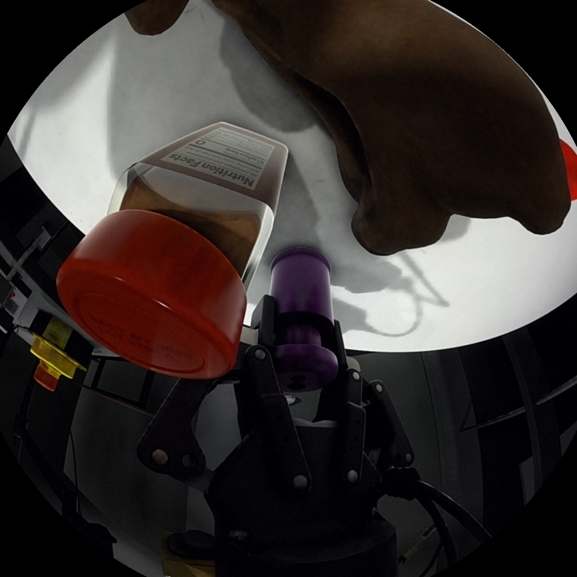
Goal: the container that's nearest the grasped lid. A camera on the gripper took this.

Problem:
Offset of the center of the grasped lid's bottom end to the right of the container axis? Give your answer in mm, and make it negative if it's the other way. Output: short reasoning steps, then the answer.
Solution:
Leading end at [296, 337], container at [299, 330]
Gap along the axis ≈ 3.7 mm
Pushed straight in, it lands at [296, 332]
Its miss has a component of 2.7 px to the left
Scale that way ≈ 1.61 px/mm
Offset = 2.7 / 1.61 = 1.7 mm
Answer: -1.7

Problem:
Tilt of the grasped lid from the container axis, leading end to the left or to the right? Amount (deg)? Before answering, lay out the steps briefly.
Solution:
Leading end at [296, 337]
30 mm back along its center line: [297, 383]
If it were straight, that would be at [295, 384]
The difference has a component of 2.2 px to the right
At about 1.83 px/mm, that's 2.2 / 1.83 = 1.2 mm
Its rear end leans asin(1.2 / 30) = 2° that way, so its leading end points to the left
Answer: Left, 2 degrees

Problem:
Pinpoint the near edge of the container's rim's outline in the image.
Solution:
[300, 312]

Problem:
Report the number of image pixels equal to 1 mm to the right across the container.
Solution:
1.6

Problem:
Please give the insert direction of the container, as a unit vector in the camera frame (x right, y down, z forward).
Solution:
[0.05, -0.75, 0.66]

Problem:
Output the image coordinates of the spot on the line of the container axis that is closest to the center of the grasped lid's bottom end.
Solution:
[299, 335]
